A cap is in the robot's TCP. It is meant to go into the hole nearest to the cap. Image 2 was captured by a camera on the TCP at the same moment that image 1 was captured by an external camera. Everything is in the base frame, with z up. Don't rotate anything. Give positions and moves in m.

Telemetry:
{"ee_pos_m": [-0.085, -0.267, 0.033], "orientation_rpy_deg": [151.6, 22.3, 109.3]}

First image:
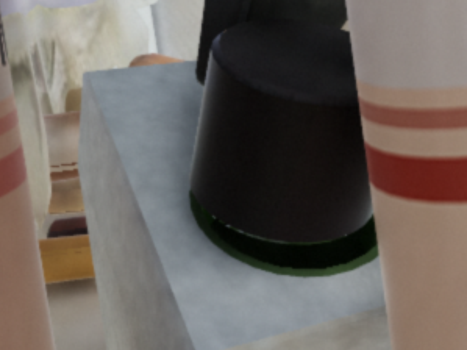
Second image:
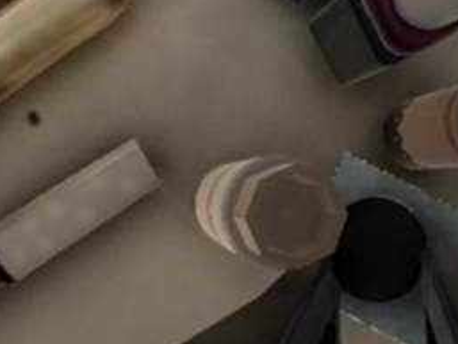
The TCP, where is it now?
[-0.085, -0.267, 0.033]
